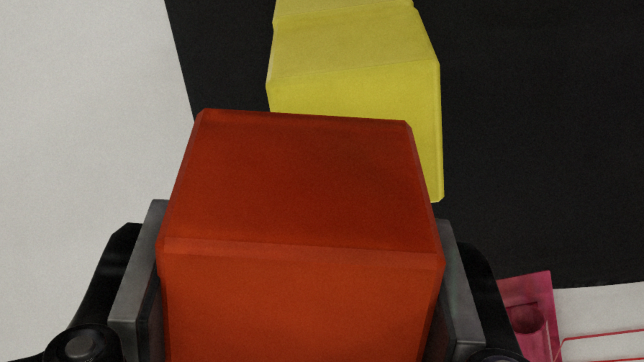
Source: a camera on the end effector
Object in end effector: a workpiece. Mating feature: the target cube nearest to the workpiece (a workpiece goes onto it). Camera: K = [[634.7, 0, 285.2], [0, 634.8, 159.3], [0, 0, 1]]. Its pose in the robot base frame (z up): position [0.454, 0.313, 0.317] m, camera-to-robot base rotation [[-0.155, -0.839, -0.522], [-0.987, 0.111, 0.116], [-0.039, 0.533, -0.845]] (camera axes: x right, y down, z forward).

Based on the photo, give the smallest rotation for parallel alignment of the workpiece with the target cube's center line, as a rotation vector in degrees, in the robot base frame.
[0, 0, 0]

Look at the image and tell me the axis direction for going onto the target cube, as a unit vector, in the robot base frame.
[0.00, 0.00, -1.00]

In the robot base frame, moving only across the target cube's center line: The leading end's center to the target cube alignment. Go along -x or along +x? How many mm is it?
7.7 mm -x

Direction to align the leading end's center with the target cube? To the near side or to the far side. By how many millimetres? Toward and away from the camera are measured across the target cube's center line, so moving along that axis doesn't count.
6.2 mm to the far side

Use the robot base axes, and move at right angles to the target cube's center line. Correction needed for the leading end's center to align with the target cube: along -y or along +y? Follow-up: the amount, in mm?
16.7 mm -y

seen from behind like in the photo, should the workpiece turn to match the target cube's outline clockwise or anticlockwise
anticlockwise

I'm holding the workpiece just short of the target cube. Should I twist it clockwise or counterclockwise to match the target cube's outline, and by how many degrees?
Counterclockwise, 11.7 degrees.

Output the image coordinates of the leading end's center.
(298, 196)

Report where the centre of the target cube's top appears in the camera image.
(359, 147)

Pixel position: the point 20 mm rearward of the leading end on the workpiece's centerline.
(296, 248)

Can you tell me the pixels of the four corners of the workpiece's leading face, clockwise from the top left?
(199, 105), (410, 118), (382, 274), (204, 263)

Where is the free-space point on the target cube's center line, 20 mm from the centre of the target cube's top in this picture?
(364, 185)

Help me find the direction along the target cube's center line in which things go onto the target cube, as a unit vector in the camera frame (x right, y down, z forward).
[0.04, -0.53, 0.85]

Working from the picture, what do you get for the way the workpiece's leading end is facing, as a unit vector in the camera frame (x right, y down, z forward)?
[0.04, -0.54, 0.84]

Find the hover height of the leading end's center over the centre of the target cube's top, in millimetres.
33.2

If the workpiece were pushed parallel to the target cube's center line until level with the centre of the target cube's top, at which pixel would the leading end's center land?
(301, 131)

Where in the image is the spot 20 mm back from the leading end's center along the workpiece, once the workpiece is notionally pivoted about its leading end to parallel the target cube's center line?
(296, 248)

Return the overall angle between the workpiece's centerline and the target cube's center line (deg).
0.3
